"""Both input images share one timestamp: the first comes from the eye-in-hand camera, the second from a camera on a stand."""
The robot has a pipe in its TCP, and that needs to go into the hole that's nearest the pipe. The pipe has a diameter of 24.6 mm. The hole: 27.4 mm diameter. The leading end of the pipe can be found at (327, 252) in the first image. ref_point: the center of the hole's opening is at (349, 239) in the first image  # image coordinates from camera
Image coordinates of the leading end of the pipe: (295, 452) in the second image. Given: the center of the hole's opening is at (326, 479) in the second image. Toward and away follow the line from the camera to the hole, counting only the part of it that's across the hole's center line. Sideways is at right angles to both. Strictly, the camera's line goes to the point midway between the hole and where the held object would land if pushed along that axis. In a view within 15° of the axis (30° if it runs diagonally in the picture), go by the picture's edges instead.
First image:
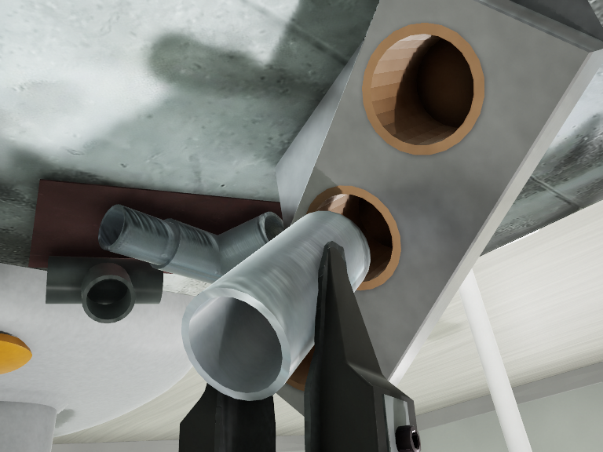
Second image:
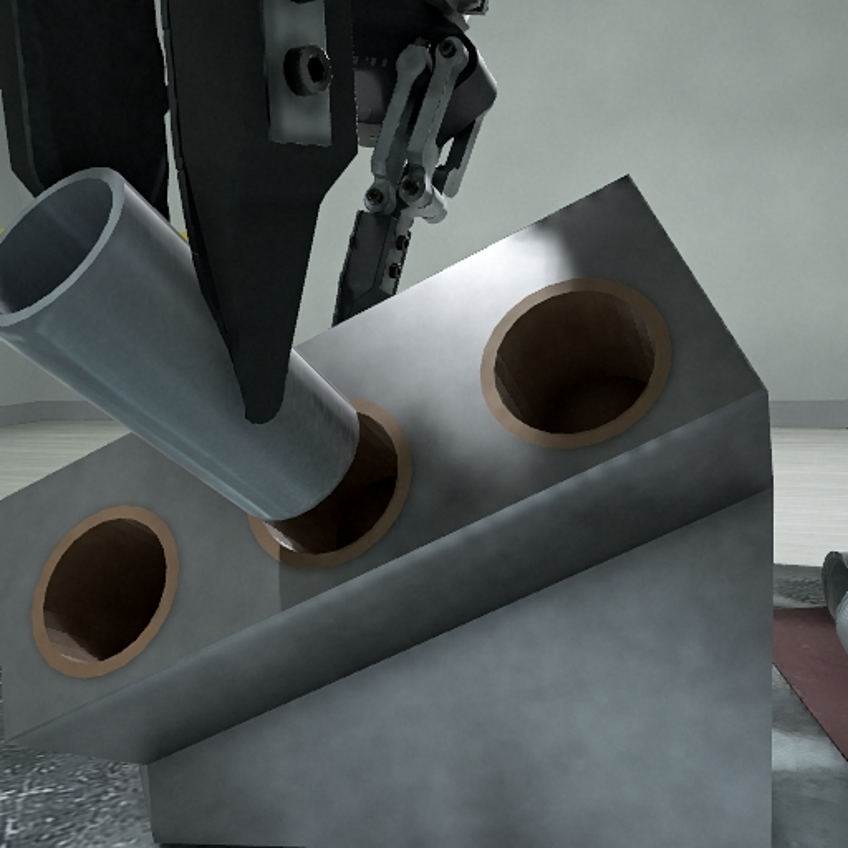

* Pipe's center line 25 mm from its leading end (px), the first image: (291, 288)
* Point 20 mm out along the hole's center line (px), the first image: (314, 261)
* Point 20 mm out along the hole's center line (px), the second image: (270, 433)
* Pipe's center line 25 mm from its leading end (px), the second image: (196, 370)
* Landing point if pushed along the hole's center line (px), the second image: (328, 479)
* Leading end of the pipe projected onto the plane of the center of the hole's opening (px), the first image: (348, 239)
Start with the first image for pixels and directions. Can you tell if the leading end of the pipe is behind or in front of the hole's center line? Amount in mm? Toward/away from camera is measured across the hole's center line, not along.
0.4 mm behind
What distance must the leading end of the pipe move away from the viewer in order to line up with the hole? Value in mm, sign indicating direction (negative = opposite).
-0.4
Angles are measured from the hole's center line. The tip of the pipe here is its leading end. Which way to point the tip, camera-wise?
Toward the camera.
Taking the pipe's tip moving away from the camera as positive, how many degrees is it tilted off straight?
8°
